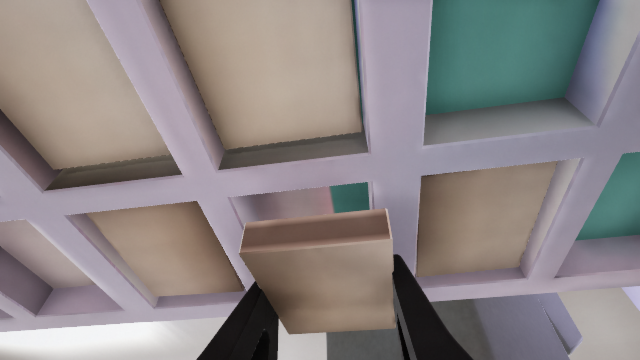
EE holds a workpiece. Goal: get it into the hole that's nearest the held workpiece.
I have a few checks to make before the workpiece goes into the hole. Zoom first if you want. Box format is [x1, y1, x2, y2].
[140, 60, 440, 360]
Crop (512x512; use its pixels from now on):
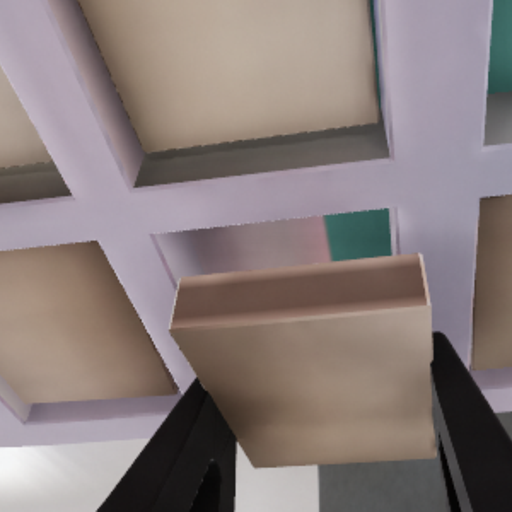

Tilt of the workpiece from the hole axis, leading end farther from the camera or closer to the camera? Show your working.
Leading end at (322, 353)
10 mm back along its center line: (323, 405)
If it were straight, that would be at (324, 403)
The difference has a component of 1.8 px farther from the camera
At about 3.03 px/mm, that's 1.8 / 3.03 = 0.6 mm
Its rear end leans asin(0.6 / 10) = 3° that way, so its leading end points closer to the camera
Answer: closer

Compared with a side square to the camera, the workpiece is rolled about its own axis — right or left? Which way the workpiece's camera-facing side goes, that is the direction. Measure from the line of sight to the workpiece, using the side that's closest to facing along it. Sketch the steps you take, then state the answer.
Across its leading end, its midline runs from (223, 361) to (426, 344)
Square to the camera, that would run from (220, 353) to (425, 352)
So it's rolled about 8° left
Answer: left

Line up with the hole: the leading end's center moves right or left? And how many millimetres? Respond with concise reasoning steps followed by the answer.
Leading end at (322, 353), hole at (298, 326)
Gap along the axis ≈ 7.4 mm
Pushed straight in, it lands at (321, 320)
Its miss has a component of 23.5 px right
Scale that way ≈ 5.17 px/mm
Offset = 23.5 / 5.17 = 4.5 mm
Answer: left, 4.5 mm

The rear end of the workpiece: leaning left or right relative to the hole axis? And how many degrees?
left, 1 degree

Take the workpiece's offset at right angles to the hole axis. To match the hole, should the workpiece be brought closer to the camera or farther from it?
Farther

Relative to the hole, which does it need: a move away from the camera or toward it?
away
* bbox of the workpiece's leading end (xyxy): [178, 250, 430, 422]
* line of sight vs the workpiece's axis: 60 degrees
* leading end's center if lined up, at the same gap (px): (298, 359)
